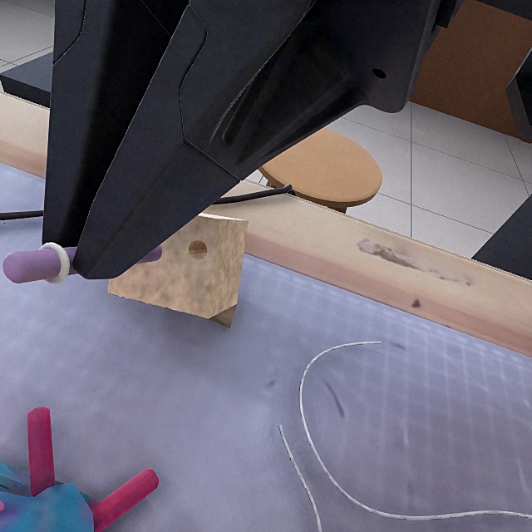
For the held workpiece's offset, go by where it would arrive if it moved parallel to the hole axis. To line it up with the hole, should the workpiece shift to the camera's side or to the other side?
the other side

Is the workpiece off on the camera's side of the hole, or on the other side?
the camera's side

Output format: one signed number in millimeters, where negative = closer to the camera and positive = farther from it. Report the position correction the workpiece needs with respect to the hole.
1

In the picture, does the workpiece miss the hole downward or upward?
It misses upward in the picture.

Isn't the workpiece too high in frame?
Yes

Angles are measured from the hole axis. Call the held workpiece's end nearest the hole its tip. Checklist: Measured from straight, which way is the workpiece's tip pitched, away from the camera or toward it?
The tip is pitched 2° toward the camera.

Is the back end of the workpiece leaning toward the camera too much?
No
